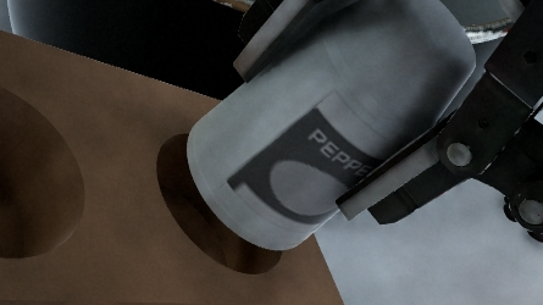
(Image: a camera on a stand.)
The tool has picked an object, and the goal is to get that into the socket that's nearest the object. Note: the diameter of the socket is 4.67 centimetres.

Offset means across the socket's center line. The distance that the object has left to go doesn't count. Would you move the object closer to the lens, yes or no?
Yes
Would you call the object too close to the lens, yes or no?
No
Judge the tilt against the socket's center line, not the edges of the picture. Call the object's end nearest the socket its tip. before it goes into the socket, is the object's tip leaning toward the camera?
no
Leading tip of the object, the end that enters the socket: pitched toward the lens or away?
Away
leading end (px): (251, 180)
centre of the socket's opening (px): (223, 200)
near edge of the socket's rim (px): (184, 233)
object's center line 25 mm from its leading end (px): (311, 130)
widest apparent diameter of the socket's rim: 166 px
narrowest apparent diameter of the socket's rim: 91 px
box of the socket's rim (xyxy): [156, 133, 283, 274]
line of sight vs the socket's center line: 57°
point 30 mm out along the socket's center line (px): (297, 139)
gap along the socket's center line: 9.6 mm
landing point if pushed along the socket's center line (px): (228, 199)
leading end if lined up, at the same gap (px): (246, 181)
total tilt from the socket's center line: 5°
